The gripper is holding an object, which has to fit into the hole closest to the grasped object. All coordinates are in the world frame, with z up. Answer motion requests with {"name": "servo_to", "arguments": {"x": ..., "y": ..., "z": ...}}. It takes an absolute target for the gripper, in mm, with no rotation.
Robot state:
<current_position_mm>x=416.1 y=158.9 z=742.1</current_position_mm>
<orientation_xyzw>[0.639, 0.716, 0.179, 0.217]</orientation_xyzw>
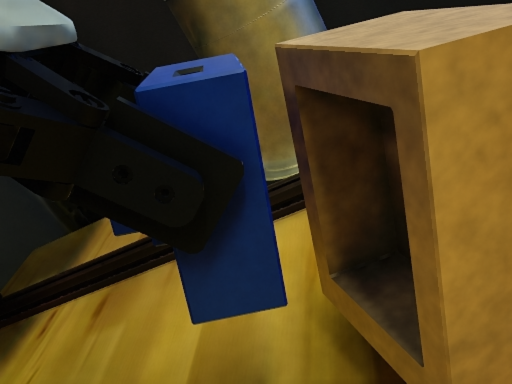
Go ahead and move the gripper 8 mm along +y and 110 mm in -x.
{"name": "servo_to", "arguments": {"x": 306.1, "y": 166.9, "z": 742.1}}
